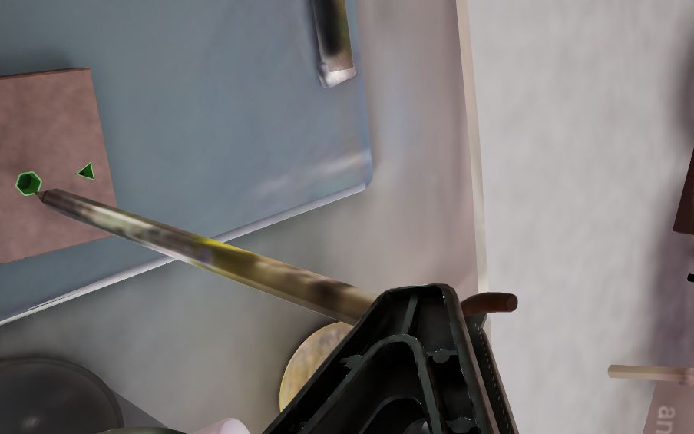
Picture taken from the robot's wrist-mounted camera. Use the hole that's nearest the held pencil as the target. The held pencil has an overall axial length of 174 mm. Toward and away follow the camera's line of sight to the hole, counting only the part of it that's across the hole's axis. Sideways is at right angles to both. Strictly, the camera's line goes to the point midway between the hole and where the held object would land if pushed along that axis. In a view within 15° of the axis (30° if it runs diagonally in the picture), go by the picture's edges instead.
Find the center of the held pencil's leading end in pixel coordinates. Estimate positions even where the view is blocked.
[35, 192]
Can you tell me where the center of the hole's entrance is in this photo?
[28, 183]
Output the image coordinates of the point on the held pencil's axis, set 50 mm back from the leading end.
[104, 217]
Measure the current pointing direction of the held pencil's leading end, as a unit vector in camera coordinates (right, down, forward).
[-0.72, -0.17, 0.67]
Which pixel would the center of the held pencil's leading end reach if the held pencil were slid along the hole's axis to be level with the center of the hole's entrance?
[31, 190]
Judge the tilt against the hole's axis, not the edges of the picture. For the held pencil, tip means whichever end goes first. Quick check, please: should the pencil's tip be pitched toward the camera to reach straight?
No
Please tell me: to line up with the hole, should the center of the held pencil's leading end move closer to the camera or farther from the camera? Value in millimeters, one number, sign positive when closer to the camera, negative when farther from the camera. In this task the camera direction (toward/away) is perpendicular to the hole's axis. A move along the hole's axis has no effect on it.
1.8
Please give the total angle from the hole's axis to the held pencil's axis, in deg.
8 degrees
